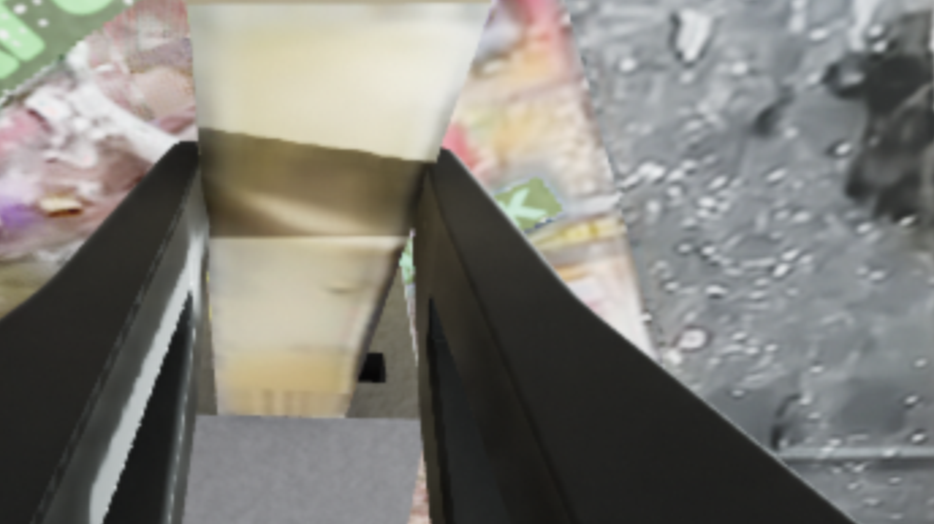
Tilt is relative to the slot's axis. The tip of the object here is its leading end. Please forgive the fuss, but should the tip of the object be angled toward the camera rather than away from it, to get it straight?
Yes
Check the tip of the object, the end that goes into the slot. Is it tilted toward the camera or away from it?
Away from it
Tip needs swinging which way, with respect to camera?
Toward the camera.
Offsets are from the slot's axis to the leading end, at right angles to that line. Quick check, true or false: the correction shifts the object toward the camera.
False
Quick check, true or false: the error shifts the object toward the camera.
True
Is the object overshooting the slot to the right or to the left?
left
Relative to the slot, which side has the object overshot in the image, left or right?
Left
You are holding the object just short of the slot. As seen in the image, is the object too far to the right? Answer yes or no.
No
